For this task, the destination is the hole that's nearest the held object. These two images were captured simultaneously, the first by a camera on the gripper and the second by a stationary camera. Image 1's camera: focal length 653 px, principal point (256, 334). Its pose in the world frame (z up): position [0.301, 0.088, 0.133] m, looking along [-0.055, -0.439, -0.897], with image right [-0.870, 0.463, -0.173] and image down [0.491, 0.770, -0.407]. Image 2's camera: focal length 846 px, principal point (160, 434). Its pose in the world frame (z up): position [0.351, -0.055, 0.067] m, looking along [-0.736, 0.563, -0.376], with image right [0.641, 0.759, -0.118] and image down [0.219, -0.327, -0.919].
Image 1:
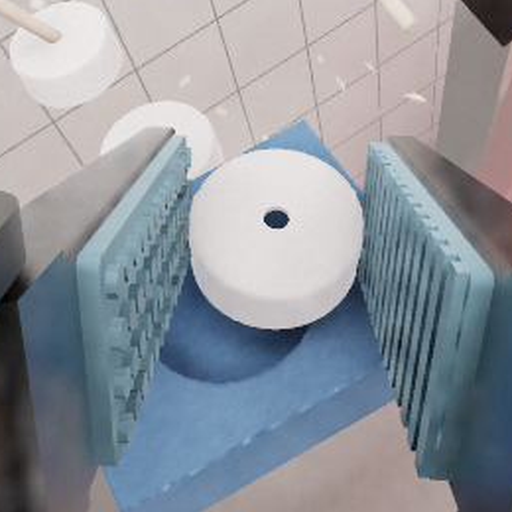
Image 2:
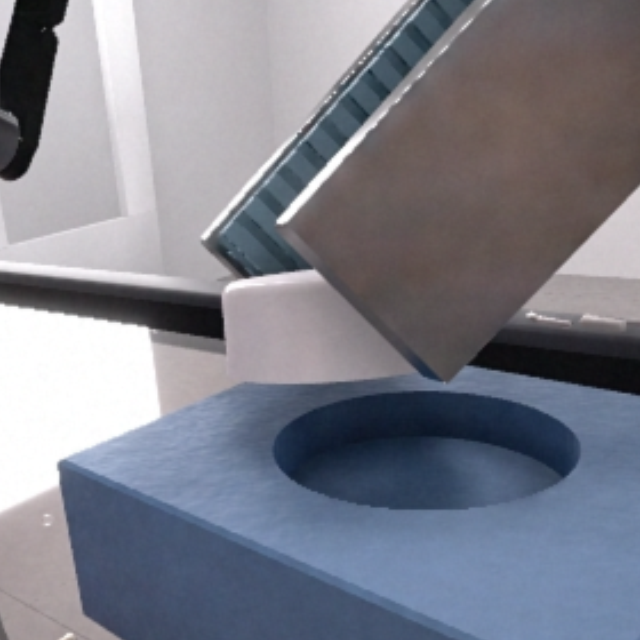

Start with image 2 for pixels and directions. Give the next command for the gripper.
Tilt the held object's upper end 2.3° right and 10.1° toward the camera, pivoting on its lower end. Move the held object 8.5 mm right and 7.8 mm toward the camera. Then slide it straight in.
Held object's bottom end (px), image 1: (274, 252)
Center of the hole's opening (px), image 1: (226, 297)
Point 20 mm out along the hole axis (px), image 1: (200, 242)
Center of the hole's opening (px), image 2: (418, 441)
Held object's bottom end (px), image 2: (346, 361)
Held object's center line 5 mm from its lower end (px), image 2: (343, 322)
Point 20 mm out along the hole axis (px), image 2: (418, 276)
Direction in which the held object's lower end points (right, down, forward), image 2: [0.12, 0.97, 0.20]
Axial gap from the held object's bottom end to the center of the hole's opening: 7.9 mm
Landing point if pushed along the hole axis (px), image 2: (348, 419)
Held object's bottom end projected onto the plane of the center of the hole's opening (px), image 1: (280, 273)
